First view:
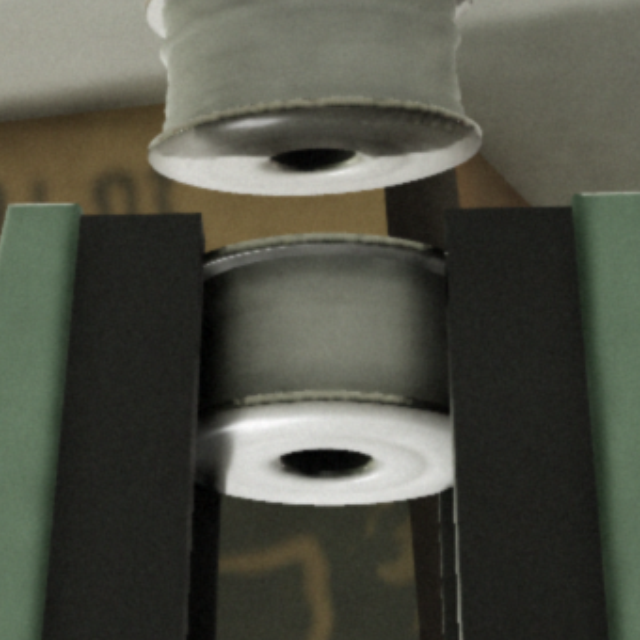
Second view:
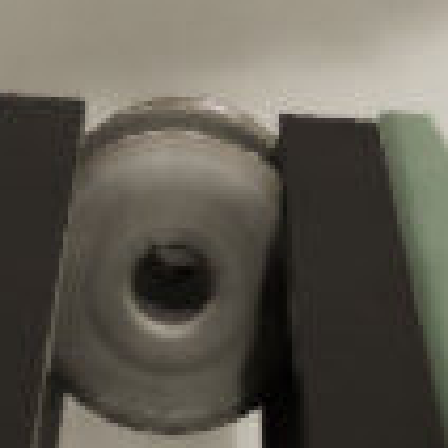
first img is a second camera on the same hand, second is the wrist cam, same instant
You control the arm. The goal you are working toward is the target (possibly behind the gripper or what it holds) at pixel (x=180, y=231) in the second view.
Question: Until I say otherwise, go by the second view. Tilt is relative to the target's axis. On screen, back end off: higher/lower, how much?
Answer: Lower, 12°

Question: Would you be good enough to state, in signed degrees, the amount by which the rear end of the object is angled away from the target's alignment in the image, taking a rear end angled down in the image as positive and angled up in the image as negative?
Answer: +12°
